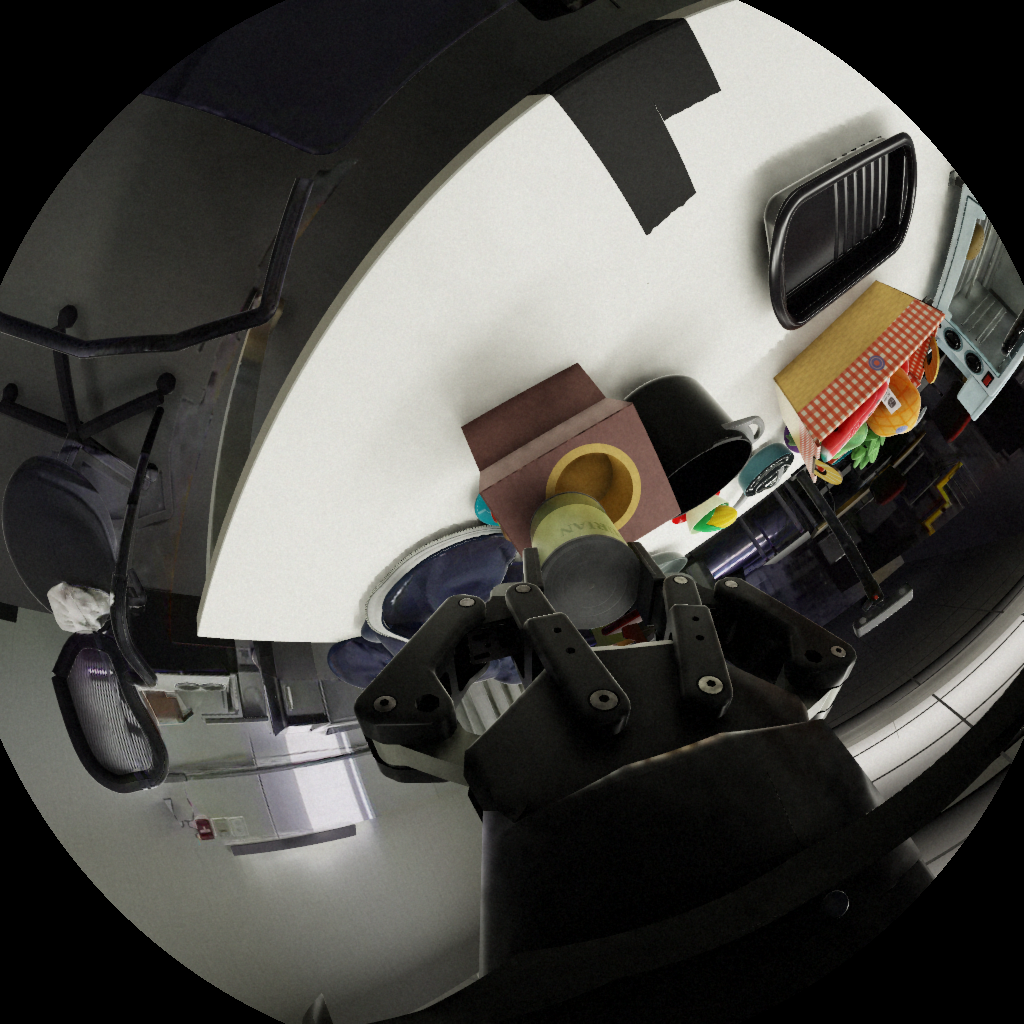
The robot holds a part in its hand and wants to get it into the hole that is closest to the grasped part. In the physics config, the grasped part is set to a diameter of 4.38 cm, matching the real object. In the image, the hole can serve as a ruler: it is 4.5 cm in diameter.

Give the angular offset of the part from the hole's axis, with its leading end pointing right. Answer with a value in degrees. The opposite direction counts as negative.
3
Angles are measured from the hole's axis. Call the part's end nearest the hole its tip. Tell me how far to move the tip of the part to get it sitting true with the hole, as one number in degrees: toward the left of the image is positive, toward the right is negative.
3°
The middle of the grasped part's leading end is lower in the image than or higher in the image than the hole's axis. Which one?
Lower
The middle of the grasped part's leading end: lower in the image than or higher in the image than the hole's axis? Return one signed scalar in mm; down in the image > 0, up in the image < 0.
19.1
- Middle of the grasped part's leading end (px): [569, 529]
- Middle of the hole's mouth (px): [594, 492]
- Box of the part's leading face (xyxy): [529, 490, 608, 565]
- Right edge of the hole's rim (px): [632, 492]
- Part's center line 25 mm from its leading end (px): [576, 548]
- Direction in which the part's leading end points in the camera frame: [-0.01, -0.33, 0.94]
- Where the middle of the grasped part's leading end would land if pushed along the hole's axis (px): [567, 526]
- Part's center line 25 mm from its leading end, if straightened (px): [579, 548]
